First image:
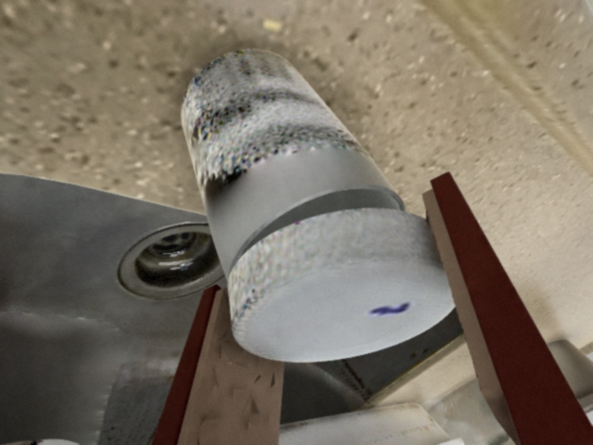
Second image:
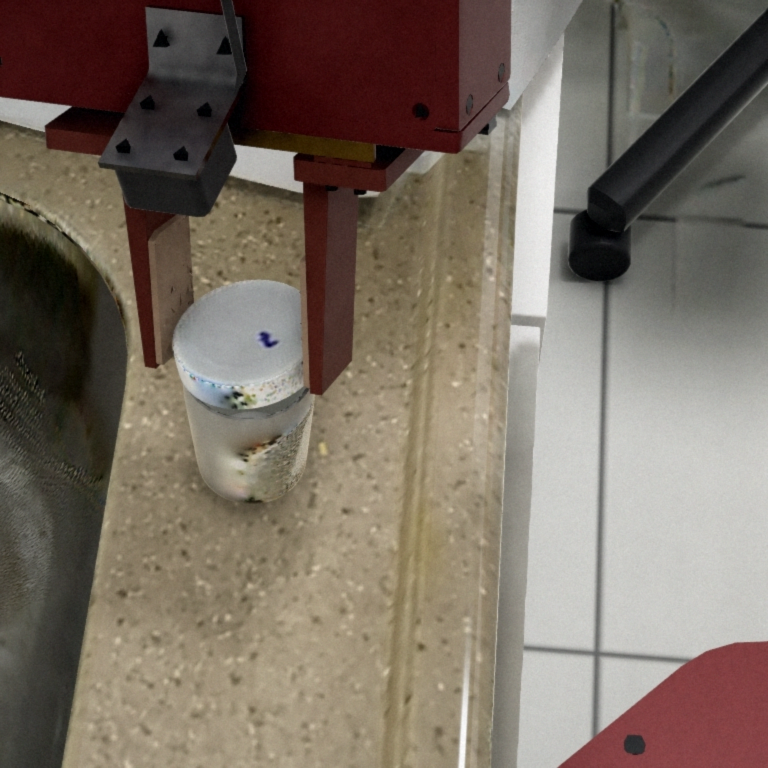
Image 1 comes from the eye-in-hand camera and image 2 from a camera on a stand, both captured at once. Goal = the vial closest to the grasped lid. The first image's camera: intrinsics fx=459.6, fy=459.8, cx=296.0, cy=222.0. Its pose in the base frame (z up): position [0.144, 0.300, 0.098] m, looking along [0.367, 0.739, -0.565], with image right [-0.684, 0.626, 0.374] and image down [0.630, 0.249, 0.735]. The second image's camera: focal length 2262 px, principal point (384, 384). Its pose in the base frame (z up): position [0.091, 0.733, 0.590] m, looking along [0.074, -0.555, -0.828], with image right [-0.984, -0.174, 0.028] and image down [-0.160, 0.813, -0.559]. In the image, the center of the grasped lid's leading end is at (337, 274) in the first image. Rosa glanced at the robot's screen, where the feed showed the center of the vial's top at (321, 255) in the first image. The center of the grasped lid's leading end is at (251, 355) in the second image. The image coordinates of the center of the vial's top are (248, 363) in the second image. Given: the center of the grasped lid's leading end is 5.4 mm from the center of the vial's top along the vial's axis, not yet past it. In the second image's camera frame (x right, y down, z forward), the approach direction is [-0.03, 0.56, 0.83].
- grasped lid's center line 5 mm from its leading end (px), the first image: (342, 297)
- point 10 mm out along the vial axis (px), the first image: (342, 296)
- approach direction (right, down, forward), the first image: [-0.37, -0.74, 0.56]
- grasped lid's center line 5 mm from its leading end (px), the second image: (248, 342)
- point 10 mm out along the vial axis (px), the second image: (248, 343)
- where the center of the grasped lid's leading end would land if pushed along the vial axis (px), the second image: (251, 365)
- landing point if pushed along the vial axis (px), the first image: (326, 253)
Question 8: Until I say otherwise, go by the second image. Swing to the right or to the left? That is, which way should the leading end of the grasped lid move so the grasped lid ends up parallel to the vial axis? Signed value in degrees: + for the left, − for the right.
+9
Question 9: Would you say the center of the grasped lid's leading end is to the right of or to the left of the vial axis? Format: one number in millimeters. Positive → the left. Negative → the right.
-0.8
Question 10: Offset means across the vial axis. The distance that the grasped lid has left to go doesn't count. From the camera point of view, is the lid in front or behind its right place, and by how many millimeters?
In front, 0.7 mm
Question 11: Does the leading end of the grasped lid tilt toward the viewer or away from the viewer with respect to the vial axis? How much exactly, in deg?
toward, 10°
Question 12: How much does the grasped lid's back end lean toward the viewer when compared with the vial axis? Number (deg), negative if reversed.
-10
